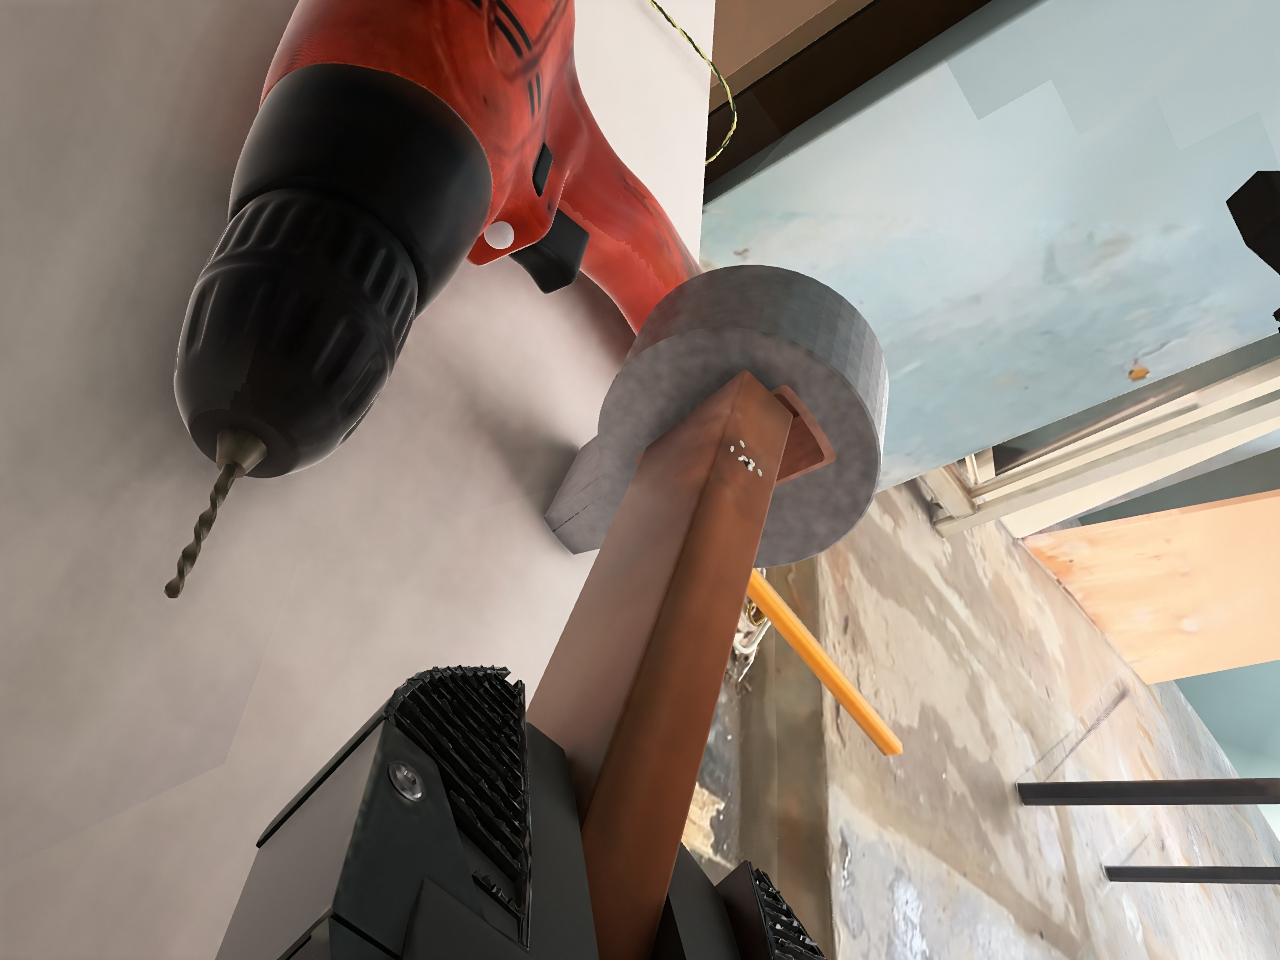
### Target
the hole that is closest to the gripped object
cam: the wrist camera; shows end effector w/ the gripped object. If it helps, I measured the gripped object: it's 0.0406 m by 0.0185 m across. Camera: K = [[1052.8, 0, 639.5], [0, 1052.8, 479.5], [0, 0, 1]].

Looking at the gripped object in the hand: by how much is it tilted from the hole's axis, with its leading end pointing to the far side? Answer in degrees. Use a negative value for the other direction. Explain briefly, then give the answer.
If it were straight, the gripped object would be seen about 34° from end-on
It's seen about 34° from end-on
Its rear end leans 34 - 34 = 0°
Answer: 0
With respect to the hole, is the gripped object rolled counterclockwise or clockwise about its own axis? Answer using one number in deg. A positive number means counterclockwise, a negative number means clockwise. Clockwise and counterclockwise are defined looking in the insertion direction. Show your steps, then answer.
Across its leading end, its midline runs from (692, 410) to (740, 456)
Matched to the hole, that would run from (697, 407) to (735, 459)
So it's rolled about 12° counterclockwise
Answer: +12
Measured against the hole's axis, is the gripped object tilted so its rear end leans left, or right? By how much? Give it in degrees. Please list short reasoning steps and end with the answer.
Leading end at (716, 433)
50 mm back along its center line: (675, 548)
If it were straight, that would be at (677, 547)
The difference has a component of 2.5 px left
At about 4.34 px/mm, that's 2.5 / 4.34 = 0.6 mm
Its rear end leans asin(0.6 / 50) = 1° that way, so its leading end points right
Answer: 1° left
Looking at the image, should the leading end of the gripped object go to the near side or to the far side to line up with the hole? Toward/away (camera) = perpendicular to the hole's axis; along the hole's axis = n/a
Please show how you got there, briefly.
Leading end at (716, 433), hole at (734, 457)
Gap along the axis ≈ 2.0 mm
Pushed straight in, it lands at (718, 429)
Its miss has a component of 21.9 px to the near side
Scale that way ≈ 3.05 px/mm
Offset = 21.9 / 3.05 = 7.2 mm
Answer: far side
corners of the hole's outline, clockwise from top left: (644, 457), (783, 390), (829, 458), (690, 518)
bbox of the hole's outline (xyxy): [644, 390, 829, 518]
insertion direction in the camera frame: [0.24, -0.56, 0.79]
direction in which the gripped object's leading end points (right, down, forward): [0.25, -0.57, 0.79]
